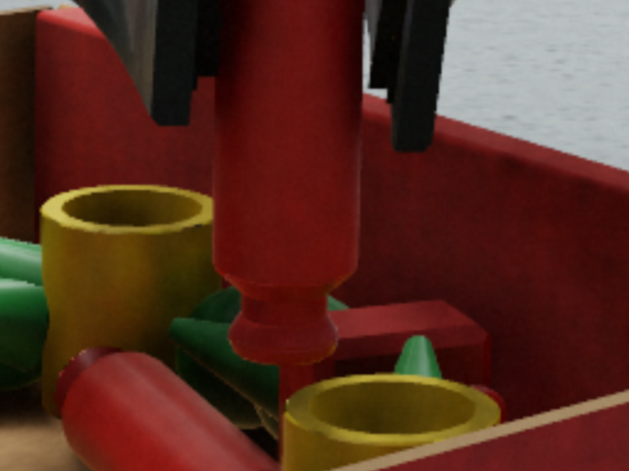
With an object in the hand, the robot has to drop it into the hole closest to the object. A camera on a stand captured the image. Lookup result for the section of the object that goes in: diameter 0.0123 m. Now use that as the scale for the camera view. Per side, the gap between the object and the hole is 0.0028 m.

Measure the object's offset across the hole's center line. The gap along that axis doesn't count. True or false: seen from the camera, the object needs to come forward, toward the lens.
True
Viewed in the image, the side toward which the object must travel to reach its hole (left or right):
Right
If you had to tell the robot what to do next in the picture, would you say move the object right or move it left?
I'd say move it right.
